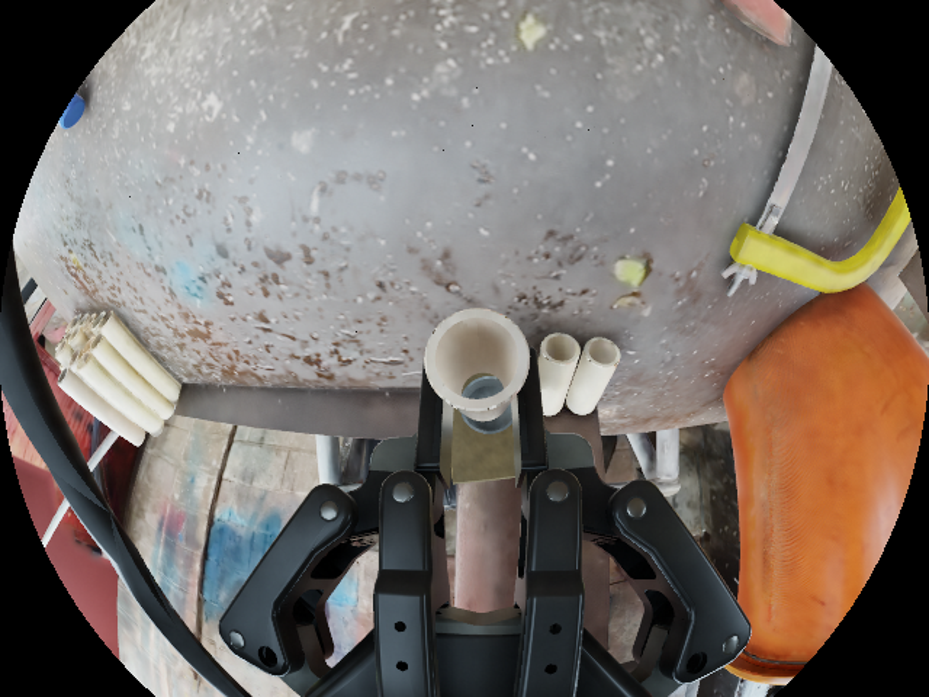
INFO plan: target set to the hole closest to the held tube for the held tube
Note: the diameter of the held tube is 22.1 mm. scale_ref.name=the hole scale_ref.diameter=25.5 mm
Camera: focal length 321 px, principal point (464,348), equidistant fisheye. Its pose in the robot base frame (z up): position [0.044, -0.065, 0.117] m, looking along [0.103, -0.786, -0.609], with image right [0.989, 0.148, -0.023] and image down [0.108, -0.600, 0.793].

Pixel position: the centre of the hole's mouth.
(489,404)
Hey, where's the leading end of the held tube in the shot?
(483,393)
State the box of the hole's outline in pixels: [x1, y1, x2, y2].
[462, 378, 516, 431]
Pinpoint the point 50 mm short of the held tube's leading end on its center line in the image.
(479,370)
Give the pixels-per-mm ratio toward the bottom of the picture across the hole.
2.1
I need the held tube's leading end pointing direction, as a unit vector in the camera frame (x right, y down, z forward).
[0.08, 0.26, 0.96]
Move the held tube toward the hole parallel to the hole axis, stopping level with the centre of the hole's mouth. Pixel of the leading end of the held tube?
(484,405)
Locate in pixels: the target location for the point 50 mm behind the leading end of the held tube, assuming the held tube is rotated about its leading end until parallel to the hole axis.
(477,347)
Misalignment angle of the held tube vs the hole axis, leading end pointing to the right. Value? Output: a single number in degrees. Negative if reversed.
0
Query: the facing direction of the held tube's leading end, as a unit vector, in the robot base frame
[0.20, -0.90, -0.39]
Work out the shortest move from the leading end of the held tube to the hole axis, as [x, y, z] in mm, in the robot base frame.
[2.2, 0.7, -0.5]
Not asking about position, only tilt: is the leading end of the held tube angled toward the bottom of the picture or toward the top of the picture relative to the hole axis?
Up
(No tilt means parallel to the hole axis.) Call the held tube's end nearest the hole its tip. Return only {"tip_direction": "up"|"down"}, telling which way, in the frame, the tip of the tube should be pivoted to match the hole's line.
{"tip_direction": "down"}
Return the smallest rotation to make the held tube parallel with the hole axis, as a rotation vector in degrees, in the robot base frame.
[-7, -2, 0]
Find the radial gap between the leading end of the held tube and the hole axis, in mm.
2.4 mm
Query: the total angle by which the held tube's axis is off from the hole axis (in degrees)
7°
